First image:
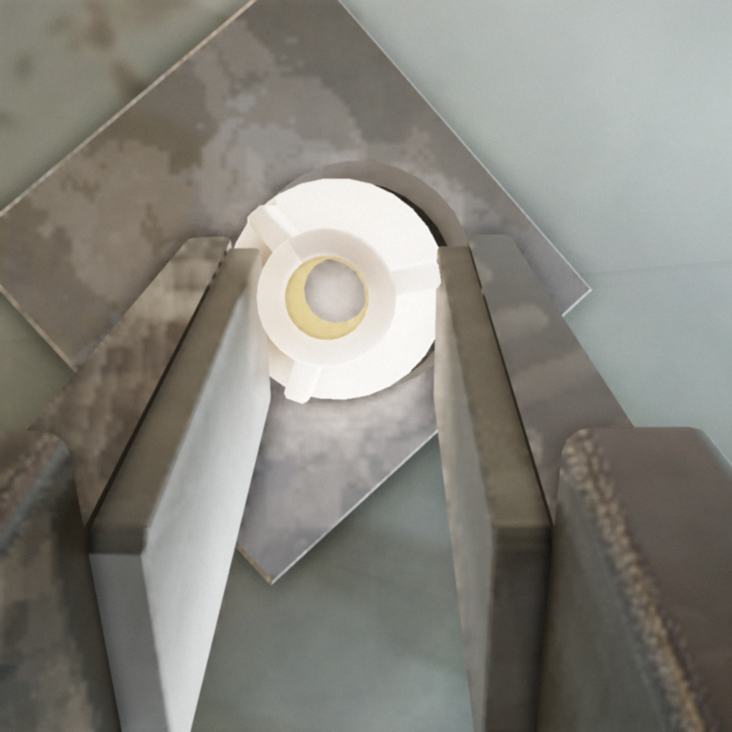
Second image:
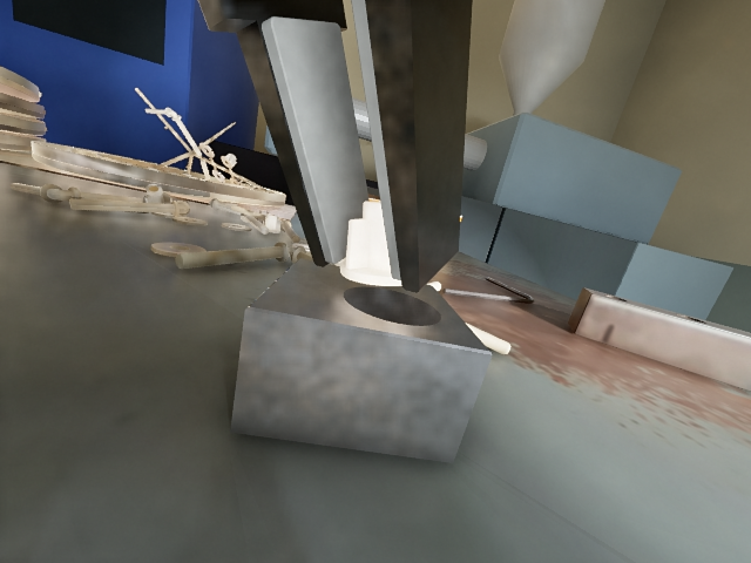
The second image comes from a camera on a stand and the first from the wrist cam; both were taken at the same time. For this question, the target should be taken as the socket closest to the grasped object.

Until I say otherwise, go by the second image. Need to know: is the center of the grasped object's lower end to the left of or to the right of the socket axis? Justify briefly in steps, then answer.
Bottom at x=384, y=273, socket at x=392, y=303
Gap along the axis ≈ 8.0 mm
Pushed straight in, it lands at x=377, y=300
Its miss has a component of 14.9 px left
Scale that way ≈ 3.59 px/mm
Offset = 14.9 / 3.59 = 4.2 mm
Answer: left

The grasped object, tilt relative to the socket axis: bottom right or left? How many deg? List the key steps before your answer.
Bottom at x=384, y=273
10 mm back along its center line: x=386, y=236
If it were straight, that would be at x=393, y=236
The difference has a component of 6.7 px left
At about 3.8 px/mm, that's 6.7 / 3.8 = 1.8 mm
Its tail end leans asin(1.8 / 10) = 10° that way, so its bottom points right
Answer: 10° right

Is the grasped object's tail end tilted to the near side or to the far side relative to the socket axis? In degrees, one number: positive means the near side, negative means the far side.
3
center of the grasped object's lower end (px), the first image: x=337, y=289
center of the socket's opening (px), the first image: x=360, y=276
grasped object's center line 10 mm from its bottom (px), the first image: x=331, y=294
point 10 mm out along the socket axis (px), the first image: x=368, y=265
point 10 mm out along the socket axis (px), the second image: x=400, y=269
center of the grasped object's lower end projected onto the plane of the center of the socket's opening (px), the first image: x=333, y=296

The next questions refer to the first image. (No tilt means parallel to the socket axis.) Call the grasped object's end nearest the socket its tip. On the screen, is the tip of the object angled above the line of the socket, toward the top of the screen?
Yes

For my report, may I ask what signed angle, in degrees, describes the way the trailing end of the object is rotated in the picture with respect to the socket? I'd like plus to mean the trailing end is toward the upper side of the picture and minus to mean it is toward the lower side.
-8°
